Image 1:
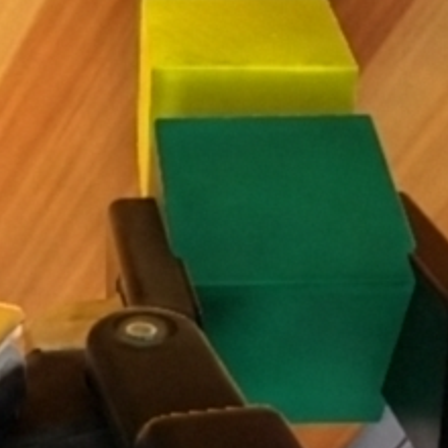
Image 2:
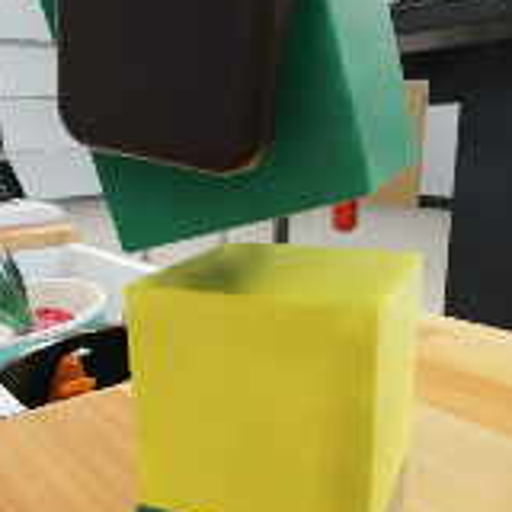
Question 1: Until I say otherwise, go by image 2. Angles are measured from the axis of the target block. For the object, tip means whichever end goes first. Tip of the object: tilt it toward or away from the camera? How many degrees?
Away, 2°

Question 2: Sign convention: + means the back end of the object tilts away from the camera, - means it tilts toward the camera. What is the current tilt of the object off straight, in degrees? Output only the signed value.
+2

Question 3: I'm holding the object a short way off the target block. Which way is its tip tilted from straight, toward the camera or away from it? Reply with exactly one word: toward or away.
toward

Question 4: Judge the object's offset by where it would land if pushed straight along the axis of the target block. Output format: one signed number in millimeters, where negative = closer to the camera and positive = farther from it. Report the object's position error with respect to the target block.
1

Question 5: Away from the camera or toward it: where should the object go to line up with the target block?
Toward it

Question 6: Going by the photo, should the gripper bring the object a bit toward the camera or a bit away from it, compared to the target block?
A bit toward the camera, 1 mm.

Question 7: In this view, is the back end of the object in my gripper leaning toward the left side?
Yes

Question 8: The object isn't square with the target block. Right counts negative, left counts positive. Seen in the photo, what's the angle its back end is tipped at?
15°

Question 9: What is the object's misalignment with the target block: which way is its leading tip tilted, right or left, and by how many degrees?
Right, 15 degrees
